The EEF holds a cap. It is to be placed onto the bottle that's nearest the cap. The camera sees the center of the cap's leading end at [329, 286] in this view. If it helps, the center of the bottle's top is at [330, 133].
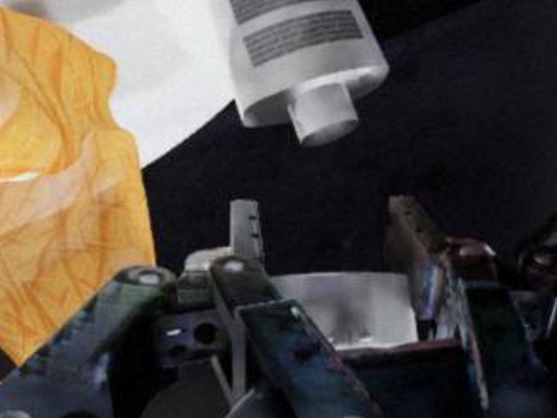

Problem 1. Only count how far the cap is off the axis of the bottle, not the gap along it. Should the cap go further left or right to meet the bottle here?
right
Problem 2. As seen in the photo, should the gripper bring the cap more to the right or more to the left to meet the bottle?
It should bring it more to the right.
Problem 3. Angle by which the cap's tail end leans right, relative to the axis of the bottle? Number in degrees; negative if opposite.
-14.1
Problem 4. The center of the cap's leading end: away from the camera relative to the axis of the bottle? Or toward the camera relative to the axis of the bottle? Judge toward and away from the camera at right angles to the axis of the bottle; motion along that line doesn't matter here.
away
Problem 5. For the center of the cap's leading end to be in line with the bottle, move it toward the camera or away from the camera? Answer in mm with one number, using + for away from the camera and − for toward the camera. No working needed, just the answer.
-7
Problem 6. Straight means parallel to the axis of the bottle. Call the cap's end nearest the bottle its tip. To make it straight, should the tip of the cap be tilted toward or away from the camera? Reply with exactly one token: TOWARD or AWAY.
TOWARD
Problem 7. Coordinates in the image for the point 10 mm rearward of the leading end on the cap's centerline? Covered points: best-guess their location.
[330, 320]
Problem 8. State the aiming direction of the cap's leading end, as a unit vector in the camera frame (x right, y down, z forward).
[0.01, -0.80, 0.59]
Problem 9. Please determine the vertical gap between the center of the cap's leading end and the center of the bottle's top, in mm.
41
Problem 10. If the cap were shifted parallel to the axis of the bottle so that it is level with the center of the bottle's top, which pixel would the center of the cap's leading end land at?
[284, 157]
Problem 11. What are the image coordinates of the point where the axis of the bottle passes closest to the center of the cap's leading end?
[380, 267]
